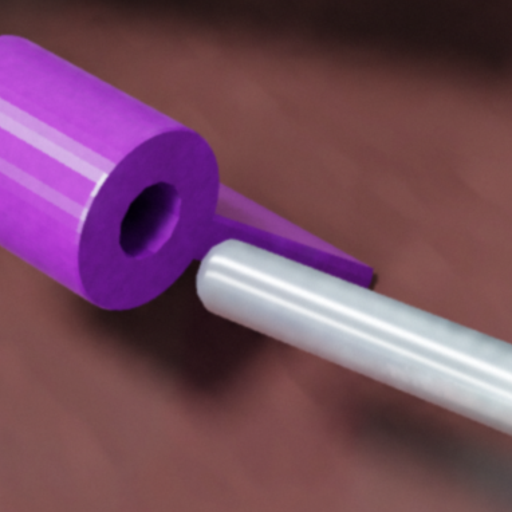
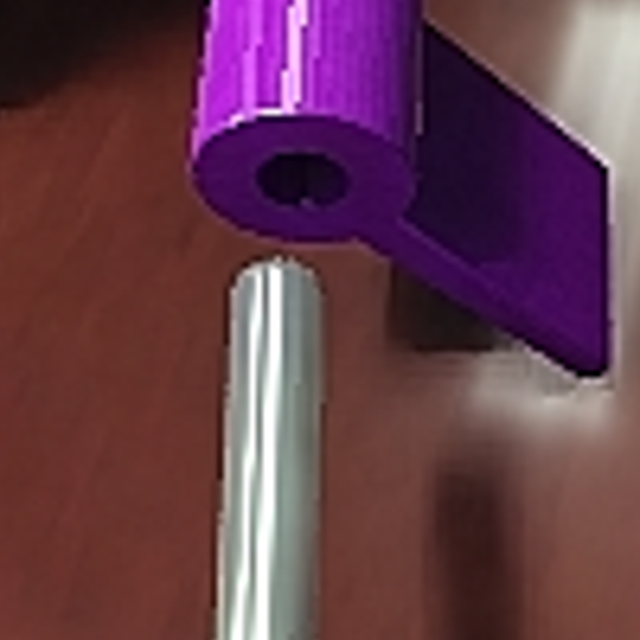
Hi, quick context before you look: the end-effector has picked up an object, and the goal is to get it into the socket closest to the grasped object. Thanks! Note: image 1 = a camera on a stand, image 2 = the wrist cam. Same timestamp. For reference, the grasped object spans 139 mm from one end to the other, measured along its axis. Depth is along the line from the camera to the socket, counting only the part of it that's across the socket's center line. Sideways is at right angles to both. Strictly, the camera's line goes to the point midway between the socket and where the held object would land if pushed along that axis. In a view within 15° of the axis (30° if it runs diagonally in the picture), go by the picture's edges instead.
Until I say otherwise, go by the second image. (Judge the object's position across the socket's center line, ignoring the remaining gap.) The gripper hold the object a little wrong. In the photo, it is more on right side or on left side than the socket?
Left side

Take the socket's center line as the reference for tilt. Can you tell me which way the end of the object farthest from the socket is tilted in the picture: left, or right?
Right

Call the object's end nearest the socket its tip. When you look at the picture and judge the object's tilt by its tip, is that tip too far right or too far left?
The tip is too far left.

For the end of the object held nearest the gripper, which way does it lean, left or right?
right

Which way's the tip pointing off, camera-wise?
Away from the camera.

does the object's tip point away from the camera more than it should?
yes

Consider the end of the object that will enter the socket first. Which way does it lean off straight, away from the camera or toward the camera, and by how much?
Away from the camera, 7.7°
